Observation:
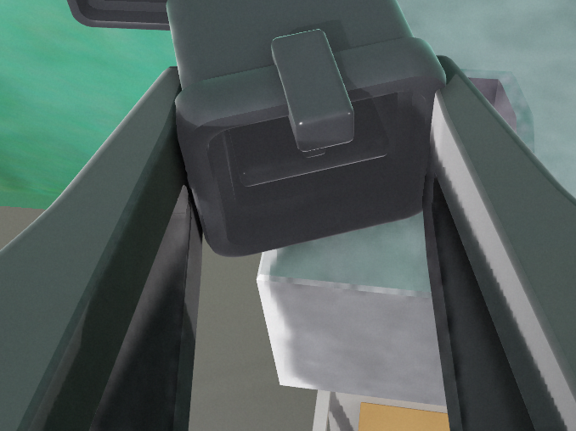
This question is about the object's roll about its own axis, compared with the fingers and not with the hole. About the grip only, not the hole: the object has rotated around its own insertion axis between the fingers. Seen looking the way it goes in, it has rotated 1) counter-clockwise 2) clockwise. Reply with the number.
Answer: 1
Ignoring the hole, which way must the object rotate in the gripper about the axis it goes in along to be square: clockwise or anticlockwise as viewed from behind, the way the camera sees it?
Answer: clockwise
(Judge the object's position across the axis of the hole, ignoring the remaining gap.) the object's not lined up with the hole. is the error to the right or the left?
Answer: to the left
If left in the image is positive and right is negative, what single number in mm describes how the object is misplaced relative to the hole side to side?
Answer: +18.2 mm
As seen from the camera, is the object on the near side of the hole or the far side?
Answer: near
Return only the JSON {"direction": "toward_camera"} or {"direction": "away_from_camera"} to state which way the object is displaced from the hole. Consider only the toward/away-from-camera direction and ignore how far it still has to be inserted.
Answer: {"direction": "toward_camera"}
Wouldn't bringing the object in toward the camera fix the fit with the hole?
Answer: No
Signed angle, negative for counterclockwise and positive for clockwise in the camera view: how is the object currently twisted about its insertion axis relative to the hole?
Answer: -22°
